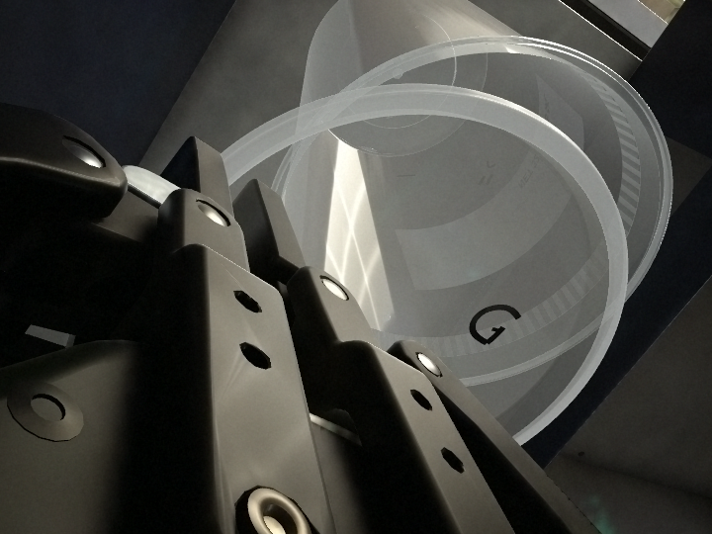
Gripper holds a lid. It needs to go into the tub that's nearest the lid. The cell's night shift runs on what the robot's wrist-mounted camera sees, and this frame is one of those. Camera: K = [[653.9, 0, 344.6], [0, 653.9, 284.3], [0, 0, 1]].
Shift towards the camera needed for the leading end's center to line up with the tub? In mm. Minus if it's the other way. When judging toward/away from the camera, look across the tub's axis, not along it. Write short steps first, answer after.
Leading end at [386, 316], tub at [467, 245]
Gap along the axis ≈ 31.4 mm
Pushed straight in, it lands at [370, 245]
Its miss has a component of 30.0 px nearer to the camera
Scale that way ≈ 2.83 px/mm
Offset = 30.0 / 2.83 = 10.6 mm
Final answer: -10.6
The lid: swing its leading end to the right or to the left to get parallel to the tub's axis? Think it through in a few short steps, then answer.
Leading end at [386, 316]
10 mm back along its center line: [395, 341]
If it were straight, that would be at [392, 344]
The difference has a component of 3.5 px to the right
At about 4.27 px/mm, that's 3.5 / 4.27 = 0.8 mm
Its tail end leans asin(0.8 / 10) = 5° that way, so its leading end points to the left
Final answer: right
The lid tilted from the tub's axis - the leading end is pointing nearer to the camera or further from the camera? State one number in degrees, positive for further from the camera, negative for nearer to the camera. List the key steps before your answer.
If it were straight, the lid would be seen about 41° from end-on
It's seen about 38° from end-on
Its tail end leans 41 - 38 = 3° nearer to the camera, so its leading end points further from the camera
Final answer: 3
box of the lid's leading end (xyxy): [167, 107, 591, 463]
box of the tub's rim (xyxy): [275, 52, 660, 379]
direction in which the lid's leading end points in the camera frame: [-0.15, -0.54, 0.83]
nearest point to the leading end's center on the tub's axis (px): [497, 315]
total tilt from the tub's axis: 6°
